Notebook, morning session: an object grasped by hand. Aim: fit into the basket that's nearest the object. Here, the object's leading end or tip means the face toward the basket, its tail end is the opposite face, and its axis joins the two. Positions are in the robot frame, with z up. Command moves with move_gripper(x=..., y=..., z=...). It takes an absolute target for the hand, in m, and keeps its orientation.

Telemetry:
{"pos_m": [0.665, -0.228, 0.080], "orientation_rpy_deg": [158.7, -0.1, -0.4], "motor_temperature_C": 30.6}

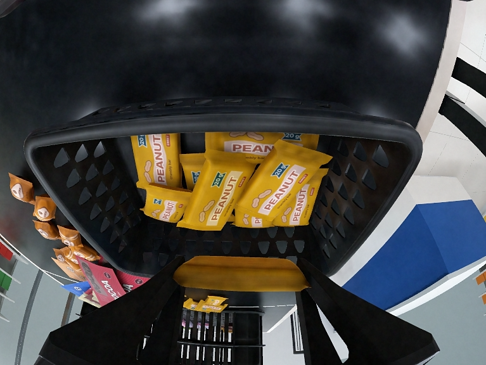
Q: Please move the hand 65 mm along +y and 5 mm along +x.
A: move_gripper(x=0.670, y=-0.163, z=0.080)
